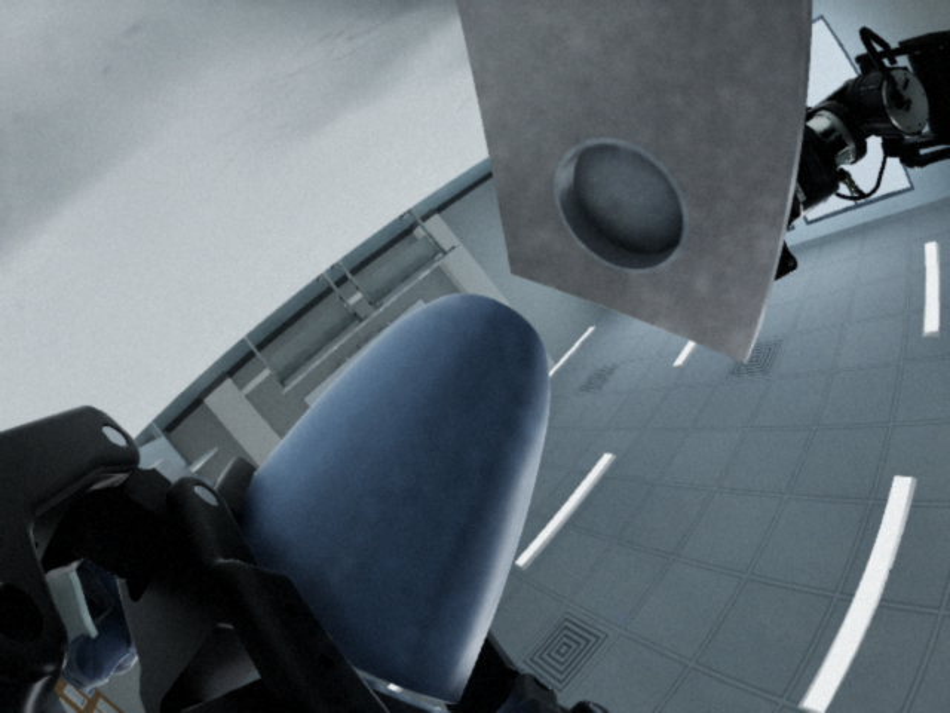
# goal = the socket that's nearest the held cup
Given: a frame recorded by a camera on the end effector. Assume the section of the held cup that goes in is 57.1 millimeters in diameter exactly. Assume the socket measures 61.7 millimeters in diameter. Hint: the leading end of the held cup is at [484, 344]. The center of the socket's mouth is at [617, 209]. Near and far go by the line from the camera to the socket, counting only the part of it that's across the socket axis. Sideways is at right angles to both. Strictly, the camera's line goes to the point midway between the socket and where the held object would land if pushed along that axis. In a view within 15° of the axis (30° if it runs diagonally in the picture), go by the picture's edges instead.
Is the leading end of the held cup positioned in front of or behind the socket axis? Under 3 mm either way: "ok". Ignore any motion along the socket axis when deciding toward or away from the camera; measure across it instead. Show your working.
Leading end at [484, 344], socket at [617, 209]
Gap along the axis ≈ 86.4 mm
Pushed straight in, it lands at [602, 229]
Its miss has a component of 24.7 px away from the viewer
Scale that way ≈ 1.65 px/mm
Offset = 24.7 / 1.65 = 15.0 mm
So: Behind

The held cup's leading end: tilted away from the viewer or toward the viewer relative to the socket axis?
Away

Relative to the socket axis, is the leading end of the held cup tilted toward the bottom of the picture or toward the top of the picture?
Up

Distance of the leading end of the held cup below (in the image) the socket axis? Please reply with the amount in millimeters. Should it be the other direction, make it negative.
1.7

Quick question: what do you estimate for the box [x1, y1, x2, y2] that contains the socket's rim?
[558, 143, 682, 268]

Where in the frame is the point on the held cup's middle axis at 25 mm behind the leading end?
[455, 397]

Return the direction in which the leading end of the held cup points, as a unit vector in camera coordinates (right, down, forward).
[0.39, -0.70, 0.60]

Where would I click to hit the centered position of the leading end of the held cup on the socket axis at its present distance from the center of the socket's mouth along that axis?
[496, 326]
